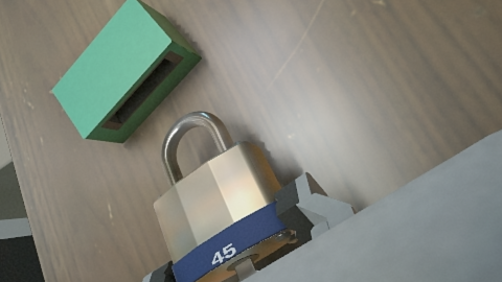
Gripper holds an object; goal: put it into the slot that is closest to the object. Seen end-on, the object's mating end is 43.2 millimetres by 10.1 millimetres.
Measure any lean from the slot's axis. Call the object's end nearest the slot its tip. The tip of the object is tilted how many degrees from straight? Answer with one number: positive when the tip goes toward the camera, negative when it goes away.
-7.5°

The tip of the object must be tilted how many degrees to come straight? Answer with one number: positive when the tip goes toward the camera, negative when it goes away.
+7.5°

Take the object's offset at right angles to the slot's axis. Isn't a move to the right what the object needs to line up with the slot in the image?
No

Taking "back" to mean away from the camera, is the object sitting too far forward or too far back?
too far forward

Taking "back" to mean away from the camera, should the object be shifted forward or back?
back

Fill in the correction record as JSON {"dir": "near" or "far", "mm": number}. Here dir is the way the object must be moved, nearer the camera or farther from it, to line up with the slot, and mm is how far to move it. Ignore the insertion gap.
{"dir": "far", "mm": 9}

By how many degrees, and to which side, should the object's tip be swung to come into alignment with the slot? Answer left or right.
12.9 degrees, left

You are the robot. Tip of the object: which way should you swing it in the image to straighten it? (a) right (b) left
b

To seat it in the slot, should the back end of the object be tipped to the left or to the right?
right
